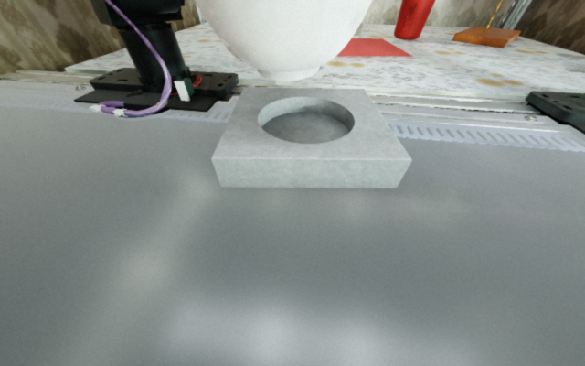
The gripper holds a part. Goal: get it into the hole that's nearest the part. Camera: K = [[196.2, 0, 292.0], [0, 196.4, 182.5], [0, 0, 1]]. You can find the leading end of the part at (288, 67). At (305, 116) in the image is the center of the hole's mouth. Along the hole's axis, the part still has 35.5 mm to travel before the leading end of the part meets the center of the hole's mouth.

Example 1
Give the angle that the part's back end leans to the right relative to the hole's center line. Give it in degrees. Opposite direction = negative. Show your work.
Lower end at (288, 67)
30 mm back along its center line: (286, 21)
If it were straight, that would be at (288, 20)
The difference has a component of 1.9 px to the left
At about 1.43 px/mm, that's 1.9 / 1.43 = 1.3 mm
Its back end leans asin(1.3 / 30) = 2° that way, so its lower end points to the right
So: -2
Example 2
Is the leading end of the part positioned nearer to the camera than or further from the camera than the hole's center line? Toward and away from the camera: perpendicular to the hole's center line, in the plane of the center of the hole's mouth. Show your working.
Lower end at (288, 67), hole at (305, 116)
Gap along the axis ≈ 35.5 mm
Pushed straight in, it lands at (288, 109)
Its miss has a component of 5.9 px further from the camera
Scale that way ≈ 0.51 px/mm
Offset = 5.9 / 0.51 = 11.6 mm
So: further
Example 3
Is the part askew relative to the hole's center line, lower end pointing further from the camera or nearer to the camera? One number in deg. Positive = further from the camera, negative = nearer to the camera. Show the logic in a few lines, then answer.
If it were straight, the part would be seen about 75° from end-on
It's seen about 70° from end-on
Its back end leans 75 - 70 = 5° nearer to the camera, so its lower end points further from the camera
So: +5
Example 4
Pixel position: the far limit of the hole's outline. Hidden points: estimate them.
(305, 96)
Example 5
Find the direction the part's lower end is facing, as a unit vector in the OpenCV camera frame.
[0.04, 0.64, 0.77]
